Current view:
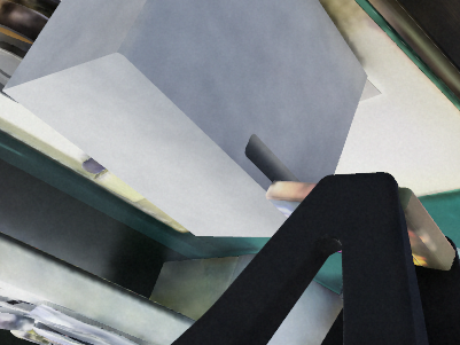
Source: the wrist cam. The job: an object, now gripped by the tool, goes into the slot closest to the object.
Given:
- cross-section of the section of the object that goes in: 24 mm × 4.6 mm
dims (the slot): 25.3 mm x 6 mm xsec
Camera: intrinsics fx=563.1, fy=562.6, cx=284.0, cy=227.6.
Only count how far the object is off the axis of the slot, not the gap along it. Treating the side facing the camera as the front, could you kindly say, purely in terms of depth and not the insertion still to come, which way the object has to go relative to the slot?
Toward the back
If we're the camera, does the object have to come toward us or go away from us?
away from us
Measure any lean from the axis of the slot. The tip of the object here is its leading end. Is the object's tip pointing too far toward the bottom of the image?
No
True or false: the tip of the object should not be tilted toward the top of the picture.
True
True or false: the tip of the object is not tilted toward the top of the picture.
False
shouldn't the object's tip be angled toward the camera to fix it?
yes
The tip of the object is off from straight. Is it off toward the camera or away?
away
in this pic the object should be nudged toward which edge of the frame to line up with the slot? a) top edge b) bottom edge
a
